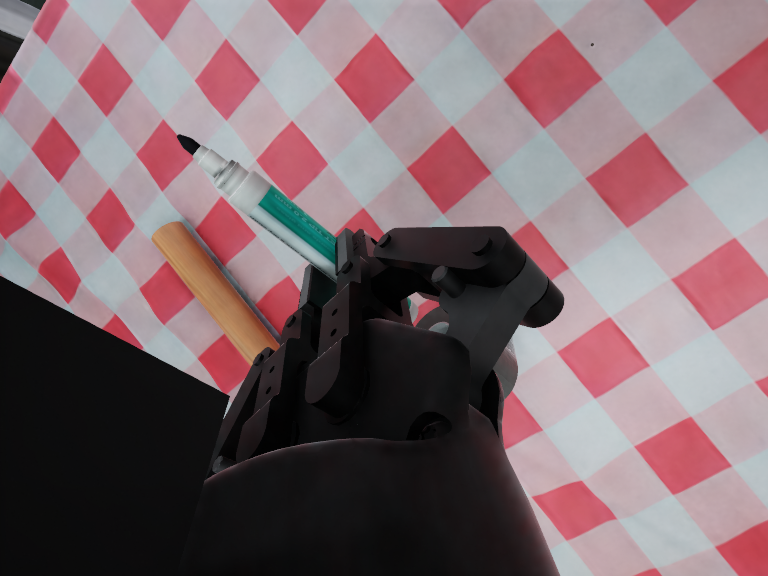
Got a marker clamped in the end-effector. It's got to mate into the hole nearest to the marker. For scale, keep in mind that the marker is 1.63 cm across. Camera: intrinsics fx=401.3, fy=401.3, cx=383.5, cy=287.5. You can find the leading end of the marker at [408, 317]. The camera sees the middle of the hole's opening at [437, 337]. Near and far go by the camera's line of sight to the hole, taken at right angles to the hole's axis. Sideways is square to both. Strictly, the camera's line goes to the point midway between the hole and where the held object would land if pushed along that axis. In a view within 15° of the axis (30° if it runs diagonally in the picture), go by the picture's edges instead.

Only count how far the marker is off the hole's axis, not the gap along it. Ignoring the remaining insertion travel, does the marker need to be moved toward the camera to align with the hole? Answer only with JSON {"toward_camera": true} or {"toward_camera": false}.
{"toward_camera": true}
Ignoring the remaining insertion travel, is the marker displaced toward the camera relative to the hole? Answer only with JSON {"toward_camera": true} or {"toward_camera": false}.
{"toward_camera": false}
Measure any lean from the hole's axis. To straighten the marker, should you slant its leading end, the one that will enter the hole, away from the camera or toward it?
away
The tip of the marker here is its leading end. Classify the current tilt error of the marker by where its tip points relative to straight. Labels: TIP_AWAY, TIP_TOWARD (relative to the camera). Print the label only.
TIP_TOWARD
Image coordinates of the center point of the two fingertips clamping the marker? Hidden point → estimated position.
[342, 267]
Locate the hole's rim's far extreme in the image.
[429, 330]
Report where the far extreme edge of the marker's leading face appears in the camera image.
[402, 312]
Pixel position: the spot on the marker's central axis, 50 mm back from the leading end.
[334, 259]
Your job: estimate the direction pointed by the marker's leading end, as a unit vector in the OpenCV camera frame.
[0.70, 0.56, 0.45]
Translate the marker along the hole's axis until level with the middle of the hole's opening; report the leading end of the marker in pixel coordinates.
[433, 338]
